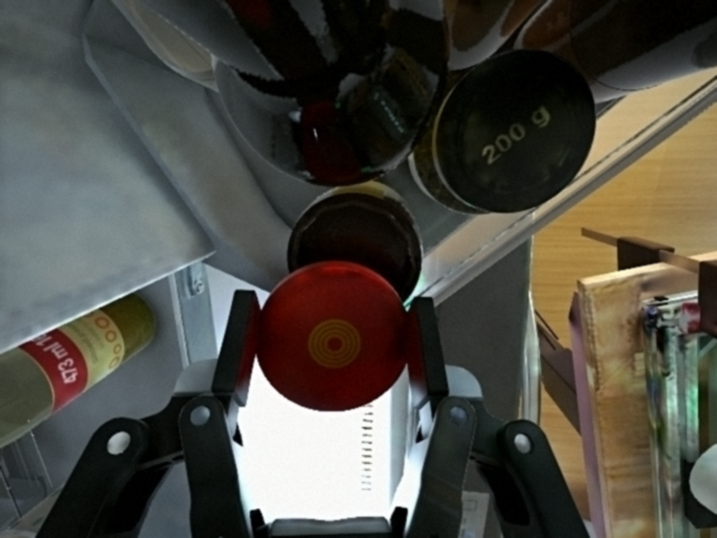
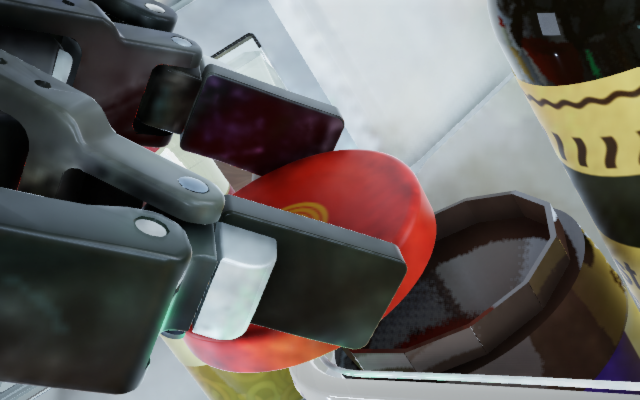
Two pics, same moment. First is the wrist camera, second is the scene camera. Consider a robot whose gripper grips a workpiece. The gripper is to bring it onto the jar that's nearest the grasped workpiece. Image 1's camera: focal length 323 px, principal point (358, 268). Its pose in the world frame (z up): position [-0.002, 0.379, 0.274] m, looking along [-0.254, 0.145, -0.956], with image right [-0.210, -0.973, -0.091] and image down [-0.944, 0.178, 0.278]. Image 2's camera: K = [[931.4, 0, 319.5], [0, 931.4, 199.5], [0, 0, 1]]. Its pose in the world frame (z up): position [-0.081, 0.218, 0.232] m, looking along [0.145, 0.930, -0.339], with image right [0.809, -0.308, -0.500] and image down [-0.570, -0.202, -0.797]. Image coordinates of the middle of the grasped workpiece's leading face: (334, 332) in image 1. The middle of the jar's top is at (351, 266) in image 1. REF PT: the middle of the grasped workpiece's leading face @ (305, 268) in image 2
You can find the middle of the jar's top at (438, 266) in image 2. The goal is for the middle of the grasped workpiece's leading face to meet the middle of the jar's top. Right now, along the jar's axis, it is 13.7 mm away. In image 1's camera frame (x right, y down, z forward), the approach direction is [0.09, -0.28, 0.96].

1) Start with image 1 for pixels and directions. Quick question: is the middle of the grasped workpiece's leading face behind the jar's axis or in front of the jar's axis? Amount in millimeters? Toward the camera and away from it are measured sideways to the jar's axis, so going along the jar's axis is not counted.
Behind, 26.8 mm

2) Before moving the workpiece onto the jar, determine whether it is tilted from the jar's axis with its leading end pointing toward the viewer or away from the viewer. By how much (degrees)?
Away, 7°
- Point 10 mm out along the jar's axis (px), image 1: (348, 272)
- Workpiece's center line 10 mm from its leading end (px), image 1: (334, 343)
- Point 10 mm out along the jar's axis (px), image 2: (417, 231)
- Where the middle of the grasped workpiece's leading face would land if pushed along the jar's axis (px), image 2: (335, 313)
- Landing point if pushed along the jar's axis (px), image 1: (339, 319)
